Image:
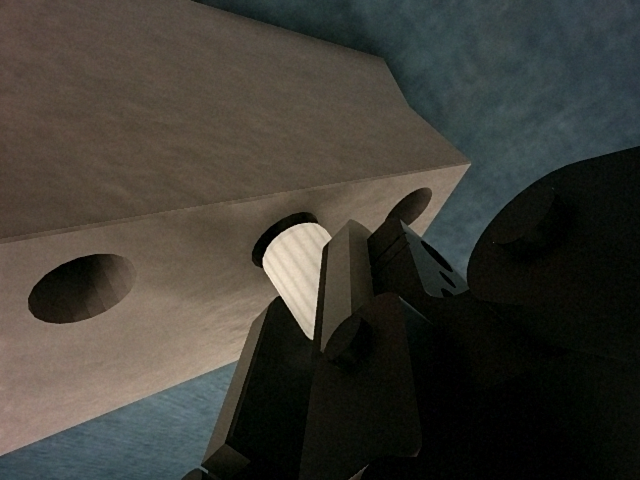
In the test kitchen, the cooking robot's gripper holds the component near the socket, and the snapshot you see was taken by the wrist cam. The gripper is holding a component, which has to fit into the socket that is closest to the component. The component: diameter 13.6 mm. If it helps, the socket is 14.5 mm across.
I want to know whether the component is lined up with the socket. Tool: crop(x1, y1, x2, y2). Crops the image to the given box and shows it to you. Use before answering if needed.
crop(220, 190, 340, 310)
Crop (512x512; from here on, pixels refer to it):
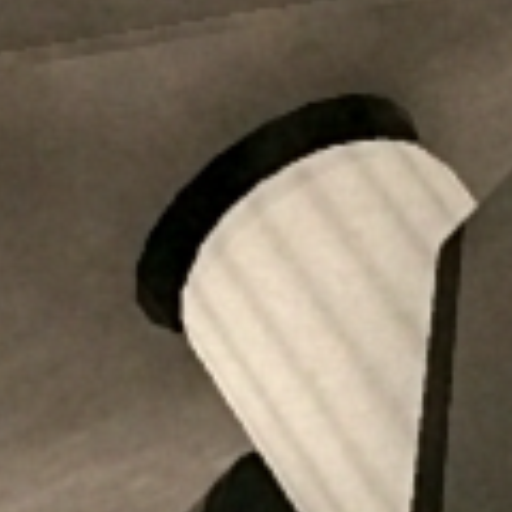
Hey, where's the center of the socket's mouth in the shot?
[280, 218]
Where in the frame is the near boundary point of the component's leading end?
[255, 168]
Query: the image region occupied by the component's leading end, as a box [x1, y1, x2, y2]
[169, 123, 431, 335]
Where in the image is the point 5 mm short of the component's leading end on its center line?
[361, 315]
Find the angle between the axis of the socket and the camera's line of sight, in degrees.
60
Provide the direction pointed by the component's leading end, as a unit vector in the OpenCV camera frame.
[-0.52, -0.71, 0.47]
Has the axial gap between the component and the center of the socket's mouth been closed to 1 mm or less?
yes
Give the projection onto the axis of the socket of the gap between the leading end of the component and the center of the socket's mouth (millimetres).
0.4
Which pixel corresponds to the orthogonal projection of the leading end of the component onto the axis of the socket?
[285, 224]
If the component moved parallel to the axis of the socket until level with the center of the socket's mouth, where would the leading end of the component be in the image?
[299, 226]
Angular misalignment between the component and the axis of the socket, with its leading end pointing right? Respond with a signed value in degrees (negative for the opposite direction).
2
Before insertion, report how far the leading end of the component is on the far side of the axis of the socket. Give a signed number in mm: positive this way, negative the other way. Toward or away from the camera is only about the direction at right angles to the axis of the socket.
1.6
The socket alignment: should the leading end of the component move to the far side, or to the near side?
near side
